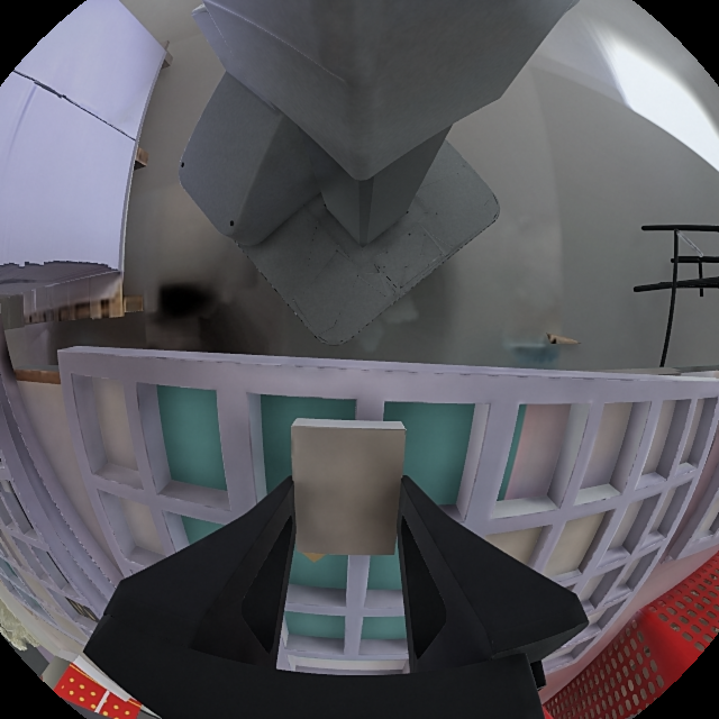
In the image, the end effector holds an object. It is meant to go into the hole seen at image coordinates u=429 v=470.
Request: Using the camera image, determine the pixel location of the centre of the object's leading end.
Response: (347, 486)

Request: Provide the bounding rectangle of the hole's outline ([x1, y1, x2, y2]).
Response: [372, 400, 490, 524]

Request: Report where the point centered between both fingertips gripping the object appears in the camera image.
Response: (347, 489)

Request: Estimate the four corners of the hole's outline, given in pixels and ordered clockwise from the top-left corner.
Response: (383, 400), (490, 403), (464, 522), (372, 524)

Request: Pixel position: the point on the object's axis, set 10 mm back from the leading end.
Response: (346, 499)

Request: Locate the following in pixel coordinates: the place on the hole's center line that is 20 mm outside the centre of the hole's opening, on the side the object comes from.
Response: (441, 499)

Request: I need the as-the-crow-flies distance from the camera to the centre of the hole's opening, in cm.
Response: 12.6 cm

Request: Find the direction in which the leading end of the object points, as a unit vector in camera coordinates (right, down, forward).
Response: [-0.01, -0.07, 1.00]

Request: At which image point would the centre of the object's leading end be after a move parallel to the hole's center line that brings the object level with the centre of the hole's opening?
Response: (347, 478)

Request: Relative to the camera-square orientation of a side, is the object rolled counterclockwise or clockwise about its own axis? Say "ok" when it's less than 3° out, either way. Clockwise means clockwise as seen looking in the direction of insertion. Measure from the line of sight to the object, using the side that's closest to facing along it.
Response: ok

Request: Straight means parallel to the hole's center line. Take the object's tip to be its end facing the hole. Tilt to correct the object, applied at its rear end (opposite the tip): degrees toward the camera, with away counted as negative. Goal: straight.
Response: -6°

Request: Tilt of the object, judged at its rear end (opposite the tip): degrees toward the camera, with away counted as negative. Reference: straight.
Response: 6°

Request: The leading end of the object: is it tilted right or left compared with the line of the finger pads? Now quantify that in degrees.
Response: 0°

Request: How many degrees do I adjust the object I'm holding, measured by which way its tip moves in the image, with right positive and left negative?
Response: 2°

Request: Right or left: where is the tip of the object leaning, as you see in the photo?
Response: left

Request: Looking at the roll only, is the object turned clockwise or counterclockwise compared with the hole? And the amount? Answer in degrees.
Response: counterclockwise, 1°

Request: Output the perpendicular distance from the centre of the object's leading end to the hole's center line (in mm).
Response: 32.3 mm
